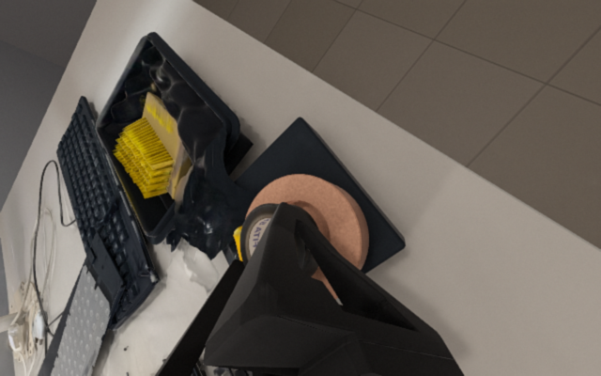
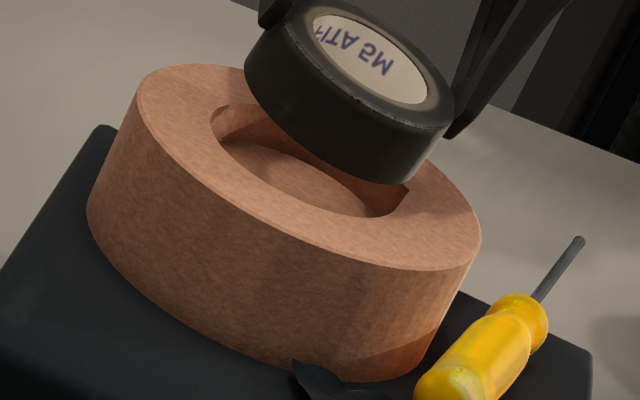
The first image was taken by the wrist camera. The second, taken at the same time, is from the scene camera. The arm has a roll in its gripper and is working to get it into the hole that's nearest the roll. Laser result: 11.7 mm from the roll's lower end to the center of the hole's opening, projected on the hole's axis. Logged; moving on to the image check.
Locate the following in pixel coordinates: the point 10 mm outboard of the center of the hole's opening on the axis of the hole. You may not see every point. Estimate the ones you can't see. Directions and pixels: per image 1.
(287, 240)
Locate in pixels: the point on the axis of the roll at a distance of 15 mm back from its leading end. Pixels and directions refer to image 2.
(371, 69)
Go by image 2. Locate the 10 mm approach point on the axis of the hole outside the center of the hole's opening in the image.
(329, 125)
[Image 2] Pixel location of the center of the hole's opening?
(312, 160)
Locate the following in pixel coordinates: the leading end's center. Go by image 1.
(287, 245)
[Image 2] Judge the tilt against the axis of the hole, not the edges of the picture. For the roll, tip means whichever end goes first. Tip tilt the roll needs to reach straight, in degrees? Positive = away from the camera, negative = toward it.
-3°
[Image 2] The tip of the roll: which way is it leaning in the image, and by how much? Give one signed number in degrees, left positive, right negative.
9°
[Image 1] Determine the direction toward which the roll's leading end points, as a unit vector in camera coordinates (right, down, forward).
[0.56, 0.06, 0.83]
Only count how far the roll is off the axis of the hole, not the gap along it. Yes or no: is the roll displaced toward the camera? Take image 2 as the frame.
No
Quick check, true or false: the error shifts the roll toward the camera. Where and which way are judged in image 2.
False
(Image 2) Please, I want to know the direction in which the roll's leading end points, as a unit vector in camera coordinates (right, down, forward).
[-0.53, 0.74, 0.42]
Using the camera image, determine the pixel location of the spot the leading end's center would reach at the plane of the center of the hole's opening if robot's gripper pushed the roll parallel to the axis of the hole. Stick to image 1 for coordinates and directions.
(295, 243)
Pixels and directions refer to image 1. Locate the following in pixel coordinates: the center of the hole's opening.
(294, 238)
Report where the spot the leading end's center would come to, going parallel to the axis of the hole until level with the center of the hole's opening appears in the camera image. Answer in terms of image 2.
(317, 158)
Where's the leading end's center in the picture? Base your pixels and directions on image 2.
(337, 117)
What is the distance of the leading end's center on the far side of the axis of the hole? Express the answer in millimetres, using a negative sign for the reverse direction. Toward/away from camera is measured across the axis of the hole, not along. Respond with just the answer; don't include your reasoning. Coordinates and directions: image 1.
0
